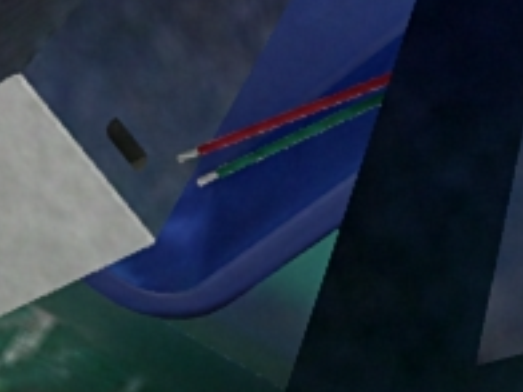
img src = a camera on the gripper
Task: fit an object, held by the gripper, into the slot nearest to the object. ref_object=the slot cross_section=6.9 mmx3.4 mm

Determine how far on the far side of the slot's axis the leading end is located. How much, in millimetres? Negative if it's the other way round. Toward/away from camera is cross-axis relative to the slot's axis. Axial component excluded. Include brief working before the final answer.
Leading end at x=188, y=170, slot at x=127, y=144
Gap along the axis ≈ 8.0 mm
Pushed straight in, it lands at x=138, y=195
Its miss has a component of 11.4 px to the near side
Scale that way ≈ 5.55 px/mm
Offset = 11.4 / 5.55 = 2.1 mm
Answer: -2.1

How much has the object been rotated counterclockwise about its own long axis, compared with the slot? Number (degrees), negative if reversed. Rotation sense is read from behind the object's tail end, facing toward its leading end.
4

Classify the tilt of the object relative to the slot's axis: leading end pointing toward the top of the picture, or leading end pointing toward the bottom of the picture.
up

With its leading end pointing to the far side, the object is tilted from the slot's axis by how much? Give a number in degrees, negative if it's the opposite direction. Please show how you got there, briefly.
If it were straight, the object would be seen about 53° from end-on
It's seen about 49° from end-on
Its tail end leans 53 - 49 = 4° to the near side, so its leading end points to the far side
Answer: 4
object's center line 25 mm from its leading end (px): x=360, y=97
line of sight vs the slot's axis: 52°
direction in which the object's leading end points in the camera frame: [-0.75, 0.42, 0.50]
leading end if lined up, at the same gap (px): x=176, y=118
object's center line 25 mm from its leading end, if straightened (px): x=363, y=83
